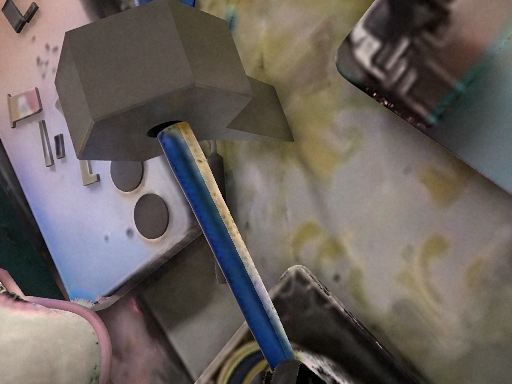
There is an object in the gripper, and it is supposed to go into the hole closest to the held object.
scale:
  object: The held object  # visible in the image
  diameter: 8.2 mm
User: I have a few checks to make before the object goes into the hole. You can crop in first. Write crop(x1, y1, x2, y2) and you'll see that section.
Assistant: crop(60, 40, 270, 250)
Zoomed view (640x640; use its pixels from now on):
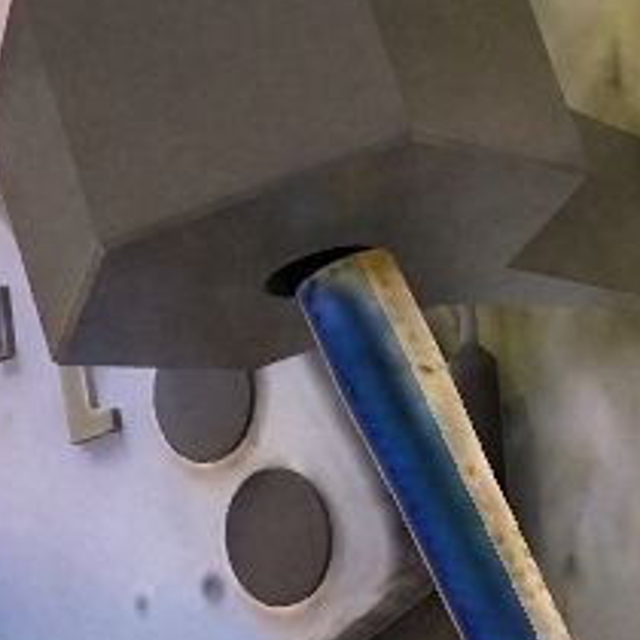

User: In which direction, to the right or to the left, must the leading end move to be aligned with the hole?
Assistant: Left

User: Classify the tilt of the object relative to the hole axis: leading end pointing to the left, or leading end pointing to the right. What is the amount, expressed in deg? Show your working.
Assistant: Leading end at [343, 273]
20 mm back along its center line: [452, 504]
If it were straight, that would be at [422, 513]
The difference has a component of 31.1 px to the right
At about 13.17 px/mm, that's 31.1 / 13.17 = 2.4 mm
Its tail end leans asin(2.4 / 20) = 7° that way, so its leading end points to the left
Answer: Left, 7°

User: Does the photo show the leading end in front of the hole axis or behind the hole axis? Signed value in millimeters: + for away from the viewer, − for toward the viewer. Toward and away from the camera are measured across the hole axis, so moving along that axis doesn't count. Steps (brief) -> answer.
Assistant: Leading end at [343, 273], hole at [322, 271]
Gap along the axis ≈ 3.1 mm
Pushed straight in, it lands at [331, 238]
Its miss has a component of 29.9 px toward the viewer
Scale that way ≈ 4.17 px/mm
Offset = 29.9 / 4.17 = 7.2 mm
Answer: -7.2

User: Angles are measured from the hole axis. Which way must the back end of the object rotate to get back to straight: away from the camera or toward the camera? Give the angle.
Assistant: Toward the camera, 3°

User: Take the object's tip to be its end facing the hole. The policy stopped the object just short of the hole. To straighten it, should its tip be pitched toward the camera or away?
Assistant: Its tip should be pitched away from the camera.

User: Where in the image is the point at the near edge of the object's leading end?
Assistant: [339, 259]

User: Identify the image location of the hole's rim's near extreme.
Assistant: [316, 252]

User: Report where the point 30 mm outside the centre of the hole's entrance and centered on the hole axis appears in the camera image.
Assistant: [436, 616]

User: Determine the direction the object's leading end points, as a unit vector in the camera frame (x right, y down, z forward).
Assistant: [-0.43, -0.89, 0.10]

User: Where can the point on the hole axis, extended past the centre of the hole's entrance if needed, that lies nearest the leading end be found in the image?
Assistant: [334, 306]
